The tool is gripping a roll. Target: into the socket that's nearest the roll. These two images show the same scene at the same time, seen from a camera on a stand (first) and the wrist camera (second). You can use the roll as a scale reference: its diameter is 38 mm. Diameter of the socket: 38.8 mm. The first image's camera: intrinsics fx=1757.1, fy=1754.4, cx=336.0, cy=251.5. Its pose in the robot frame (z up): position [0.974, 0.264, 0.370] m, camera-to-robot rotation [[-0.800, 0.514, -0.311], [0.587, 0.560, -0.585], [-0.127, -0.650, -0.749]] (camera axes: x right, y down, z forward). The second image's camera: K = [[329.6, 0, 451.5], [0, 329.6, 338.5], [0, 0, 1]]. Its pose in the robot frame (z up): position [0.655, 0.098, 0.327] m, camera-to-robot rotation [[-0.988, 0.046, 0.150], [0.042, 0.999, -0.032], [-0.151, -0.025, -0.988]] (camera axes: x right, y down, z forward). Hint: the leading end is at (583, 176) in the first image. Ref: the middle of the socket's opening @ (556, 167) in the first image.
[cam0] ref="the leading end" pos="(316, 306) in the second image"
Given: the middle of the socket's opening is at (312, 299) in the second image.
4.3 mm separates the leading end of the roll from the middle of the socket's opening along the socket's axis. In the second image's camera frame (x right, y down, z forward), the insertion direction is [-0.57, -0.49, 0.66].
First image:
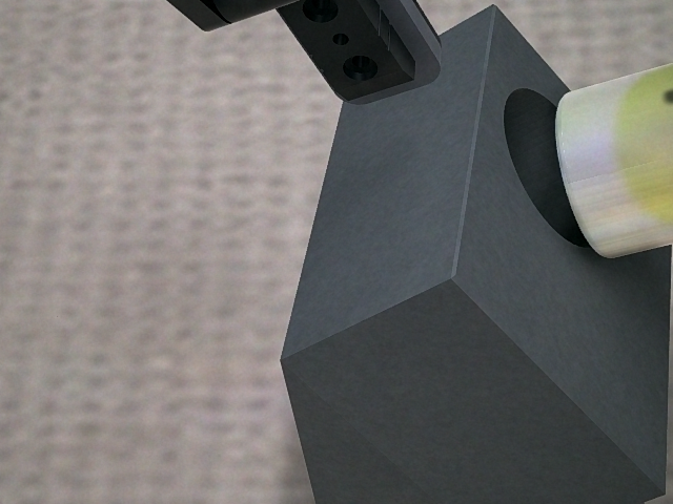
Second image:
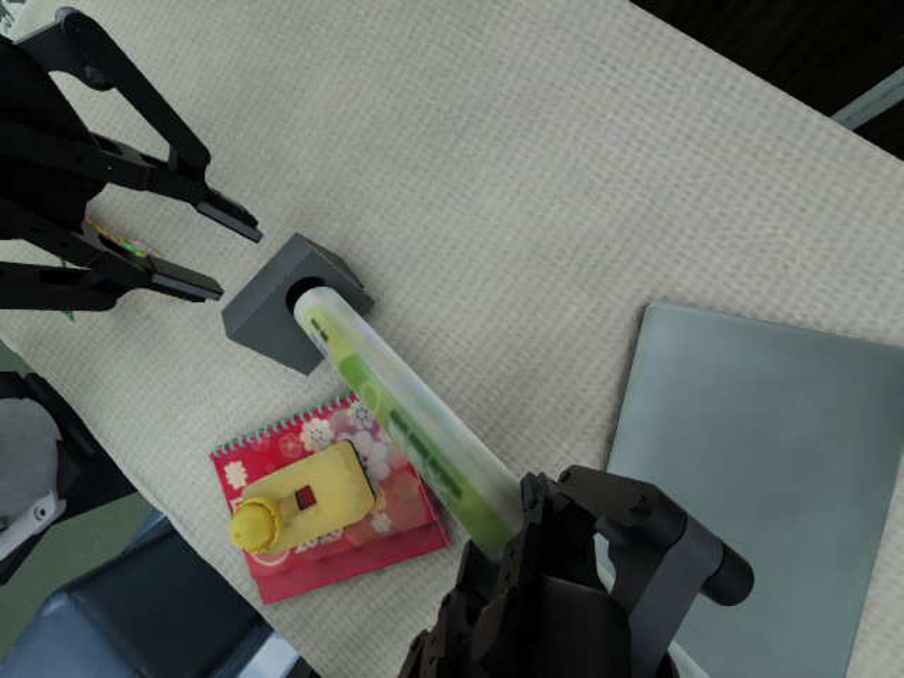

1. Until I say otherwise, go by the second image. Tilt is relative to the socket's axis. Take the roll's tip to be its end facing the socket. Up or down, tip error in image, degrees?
Up 11.2°

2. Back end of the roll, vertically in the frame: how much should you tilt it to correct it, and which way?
11.2°, up

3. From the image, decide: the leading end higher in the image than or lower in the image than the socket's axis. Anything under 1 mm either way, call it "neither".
lower

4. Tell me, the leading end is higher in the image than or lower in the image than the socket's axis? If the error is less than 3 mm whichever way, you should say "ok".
lower

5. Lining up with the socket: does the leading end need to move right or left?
left

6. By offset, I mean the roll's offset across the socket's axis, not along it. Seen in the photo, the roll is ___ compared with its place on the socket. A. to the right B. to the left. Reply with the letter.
A

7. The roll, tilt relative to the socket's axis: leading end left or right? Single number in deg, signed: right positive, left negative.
-8.1
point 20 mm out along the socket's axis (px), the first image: (632, 129)
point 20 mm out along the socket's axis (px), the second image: (319, 310)
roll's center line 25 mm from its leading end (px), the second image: (332, 323)
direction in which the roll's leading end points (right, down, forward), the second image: [-0.67, -0.59, 0.46]
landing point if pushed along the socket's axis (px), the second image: (315, 304)
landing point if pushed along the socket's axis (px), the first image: (567, 184)
